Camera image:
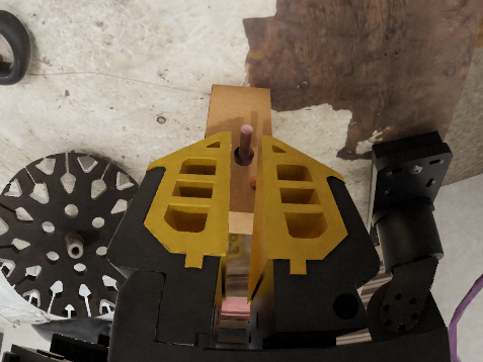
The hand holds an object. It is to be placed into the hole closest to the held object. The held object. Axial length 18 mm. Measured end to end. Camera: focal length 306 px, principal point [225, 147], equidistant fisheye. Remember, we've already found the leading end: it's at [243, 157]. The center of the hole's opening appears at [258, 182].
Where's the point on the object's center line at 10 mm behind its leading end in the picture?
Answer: [244, 142]
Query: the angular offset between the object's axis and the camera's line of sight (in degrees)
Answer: 35.0
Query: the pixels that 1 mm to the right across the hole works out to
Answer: 2.0
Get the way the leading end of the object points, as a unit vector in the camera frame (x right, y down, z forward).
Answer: [0.00, 0.60, 0.80]
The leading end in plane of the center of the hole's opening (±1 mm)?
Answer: No
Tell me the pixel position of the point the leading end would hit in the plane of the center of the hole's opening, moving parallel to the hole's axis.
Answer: [238, 190]
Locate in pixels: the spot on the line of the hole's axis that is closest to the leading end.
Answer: [266, 149]
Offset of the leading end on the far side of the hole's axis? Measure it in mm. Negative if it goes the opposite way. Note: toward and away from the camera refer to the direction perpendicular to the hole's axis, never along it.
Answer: -6
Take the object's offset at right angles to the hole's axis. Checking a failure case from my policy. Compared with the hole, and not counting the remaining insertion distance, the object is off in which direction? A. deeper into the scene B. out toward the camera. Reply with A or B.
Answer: B
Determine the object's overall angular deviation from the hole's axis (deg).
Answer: 3.1
